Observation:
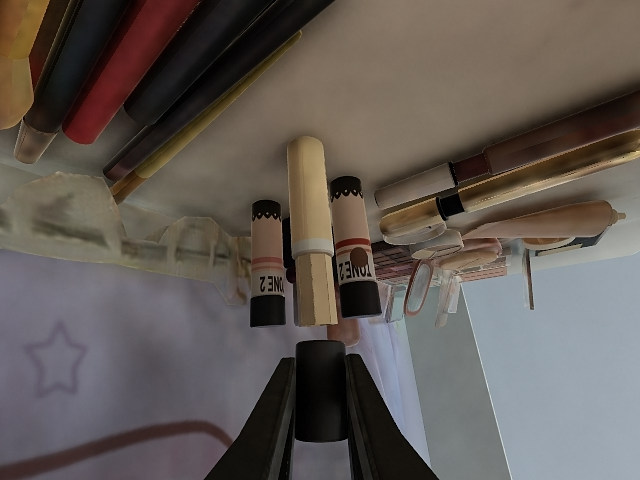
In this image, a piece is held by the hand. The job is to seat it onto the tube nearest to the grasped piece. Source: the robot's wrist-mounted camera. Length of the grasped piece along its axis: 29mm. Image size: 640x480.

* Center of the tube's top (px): (318, 325)
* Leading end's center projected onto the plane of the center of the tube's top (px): (319, 326)
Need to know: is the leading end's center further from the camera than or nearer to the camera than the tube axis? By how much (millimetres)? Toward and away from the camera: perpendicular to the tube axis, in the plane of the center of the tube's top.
Can't tell exactly from this view: somewhere between 10.0 mm nearer and 21.0 mm further. A closer look or another angle would help.
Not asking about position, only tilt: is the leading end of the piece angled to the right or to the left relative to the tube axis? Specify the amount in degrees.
Right, 4°
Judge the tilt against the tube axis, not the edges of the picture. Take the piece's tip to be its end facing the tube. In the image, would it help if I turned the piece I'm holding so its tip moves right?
No
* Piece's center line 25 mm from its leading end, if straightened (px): (326, 420)
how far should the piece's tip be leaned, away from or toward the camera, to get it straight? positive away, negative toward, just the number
-7°
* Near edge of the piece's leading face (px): (320, 339)
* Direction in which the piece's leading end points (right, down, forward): [-0.01, -0.89, 0.46]
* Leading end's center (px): (320, 343)
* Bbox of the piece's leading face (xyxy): [295, 339, 345, 345]
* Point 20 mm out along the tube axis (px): (323, 386)
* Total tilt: 8°
